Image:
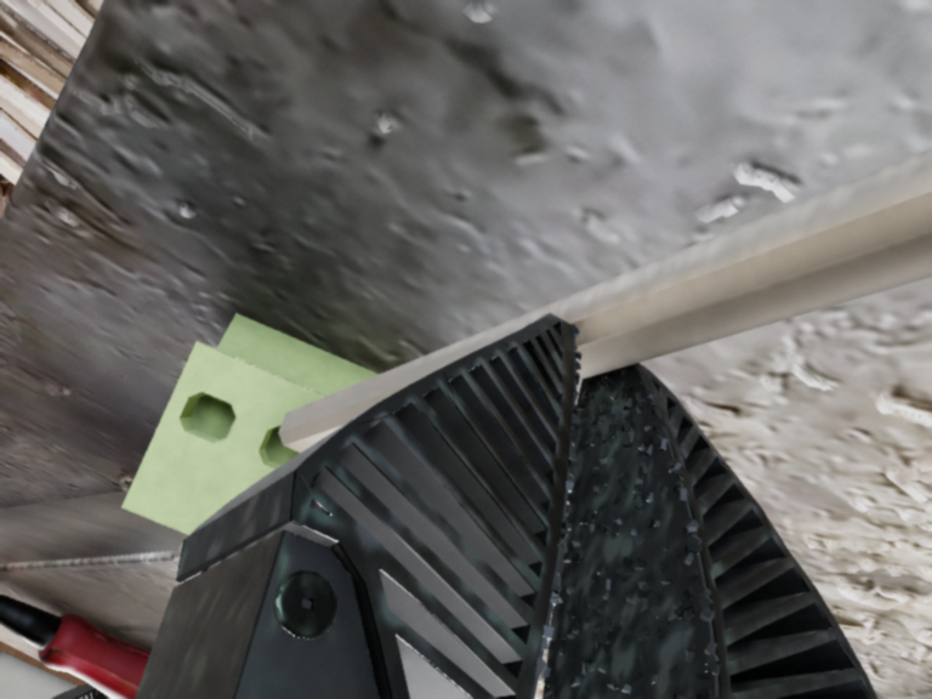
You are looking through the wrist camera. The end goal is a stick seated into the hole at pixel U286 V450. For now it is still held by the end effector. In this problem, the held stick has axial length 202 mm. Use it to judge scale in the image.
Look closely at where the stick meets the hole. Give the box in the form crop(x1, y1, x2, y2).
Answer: crop(210, 350, 410, 550)
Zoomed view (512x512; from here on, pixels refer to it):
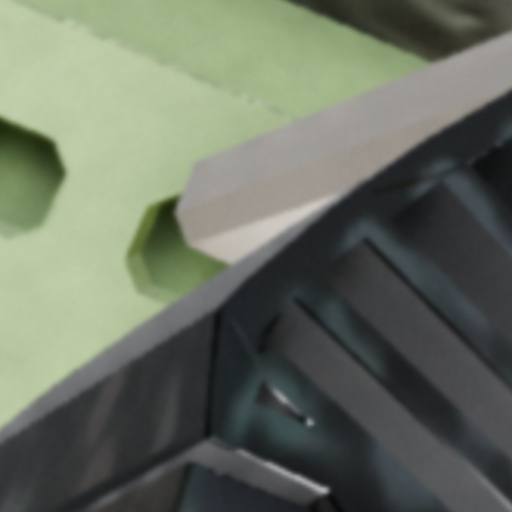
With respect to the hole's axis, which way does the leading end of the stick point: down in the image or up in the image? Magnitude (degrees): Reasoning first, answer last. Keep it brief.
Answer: Leading end at (240, 213)
20 mm back along its center line: (335, 179)
If it were straight, that would be at (223, 220)
The difference has a component of 40.1 px up in the image
At about 13.43 px/mm, that's 40.1 / 13.43 = 3.0 mm
Its back end leans asin(3.0 / 20) = 9° that way, so its leading end points down in the image
So: down, 9°
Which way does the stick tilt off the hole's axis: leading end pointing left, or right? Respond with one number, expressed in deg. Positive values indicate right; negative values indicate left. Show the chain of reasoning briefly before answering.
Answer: Leading end at (240, 213)
20 mm back along its center line: (335, 179)
If it were straight, that would be at (223, 220)
The difference has a component of 110.5 px right
At about 13.52 px/mm, that's 110.5 / 13.52 = 8.2 mm
Its back end leans asin(8.2 / 20) = 24° that way, so its leading end points left
So: -24
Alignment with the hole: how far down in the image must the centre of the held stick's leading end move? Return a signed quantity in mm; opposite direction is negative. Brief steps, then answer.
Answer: Leading end at (240, 213), hole at (195, 258)
Gap along the axis ≈ 18.5 mm
Pushed straight in, it lands at (253, 207)
Its miss has a component of 50.6 px up in the image
Scale that way ≈ 11.28 px/mm
Offset = 50.6 / 11.28 = 4.5 mm
So: 4.5
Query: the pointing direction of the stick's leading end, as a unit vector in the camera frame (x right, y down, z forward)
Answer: [-0.50, 0.20, 0.85]
